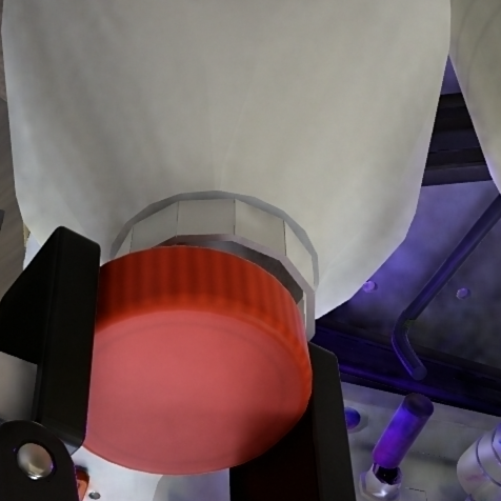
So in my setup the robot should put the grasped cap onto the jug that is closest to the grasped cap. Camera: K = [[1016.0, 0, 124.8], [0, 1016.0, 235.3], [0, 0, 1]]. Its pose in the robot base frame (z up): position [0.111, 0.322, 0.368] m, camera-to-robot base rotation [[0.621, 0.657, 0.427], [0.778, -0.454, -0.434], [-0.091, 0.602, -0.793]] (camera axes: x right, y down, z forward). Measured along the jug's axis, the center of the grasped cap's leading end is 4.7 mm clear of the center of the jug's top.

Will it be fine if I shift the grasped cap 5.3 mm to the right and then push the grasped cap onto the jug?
No. Swing the grasped cap's tail end 4° to the left and 2° toward the viewer, pivoting on its leading end. Then make that move, and guide it straight on.
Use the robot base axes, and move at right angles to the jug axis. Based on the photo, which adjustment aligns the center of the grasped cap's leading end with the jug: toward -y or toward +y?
+y
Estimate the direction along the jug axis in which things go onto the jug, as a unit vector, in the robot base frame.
[0.00, 0.00, -1.00]
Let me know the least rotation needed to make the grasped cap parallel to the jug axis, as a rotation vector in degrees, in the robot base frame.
[2, -4, 0]
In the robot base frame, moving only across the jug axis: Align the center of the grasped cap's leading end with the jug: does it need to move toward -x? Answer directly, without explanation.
no
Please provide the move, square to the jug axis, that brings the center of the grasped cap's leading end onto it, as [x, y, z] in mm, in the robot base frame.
[3.0, 4.4, 0.0]
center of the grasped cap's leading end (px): (177, 336)
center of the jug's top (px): (211, 316)
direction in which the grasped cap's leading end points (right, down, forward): [0.01, -0.64, 0.77]
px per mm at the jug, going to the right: 6.2
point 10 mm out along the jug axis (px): (209, 359)
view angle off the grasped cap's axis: 45°
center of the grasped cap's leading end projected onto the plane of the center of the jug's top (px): (178, 316)
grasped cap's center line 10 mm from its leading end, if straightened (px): (173, 381)
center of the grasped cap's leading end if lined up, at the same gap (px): (210, 336)
